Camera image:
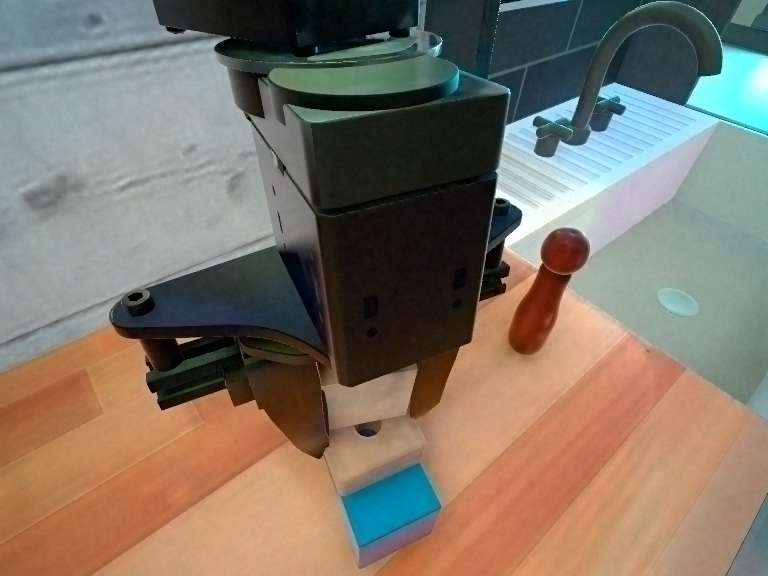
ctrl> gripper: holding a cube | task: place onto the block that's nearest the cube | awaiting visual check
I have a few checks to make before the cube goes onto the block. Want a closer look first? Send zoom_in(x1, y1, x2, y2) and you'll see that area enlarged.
zoom_in(210, 286, 500, 576)
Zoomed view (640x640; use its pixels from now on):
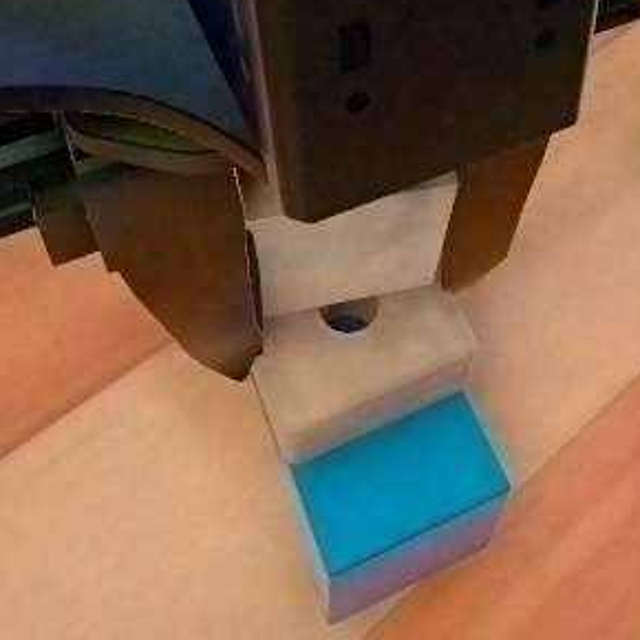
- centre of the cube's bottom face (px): (314, 214)
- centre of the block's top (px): (346, 298)
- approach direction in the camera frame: [-0.04, 0.70, 0.71]
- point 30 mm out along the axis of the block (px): (349, 184)
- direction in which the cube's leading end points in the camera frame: [-0.07, 0.65, 0.75]
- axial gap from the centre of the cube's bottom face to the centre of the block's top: 5.8 mm
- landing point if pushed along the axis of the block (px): (314, 234)
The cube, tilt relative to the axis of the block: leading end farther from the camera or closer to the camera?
farther
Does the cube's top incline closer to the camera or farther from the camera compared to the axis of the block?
closer
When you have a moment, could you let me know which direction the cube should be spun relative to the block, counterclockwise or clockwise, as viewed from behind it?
Counterclockwise
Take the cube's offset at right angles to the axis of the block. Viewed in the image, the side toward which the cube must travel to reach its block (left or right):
Right
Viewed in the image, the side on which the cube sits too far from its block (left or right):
Left
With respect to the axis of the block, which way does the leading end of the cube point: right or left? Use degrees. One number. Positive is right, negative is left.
-2
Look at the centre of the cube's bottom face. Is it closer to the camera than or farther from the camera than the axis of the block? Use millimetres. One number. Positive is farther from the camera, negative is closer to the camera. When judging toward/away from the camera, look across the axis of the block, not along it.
10.8
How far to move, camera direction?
10.8 mm toward the camera.
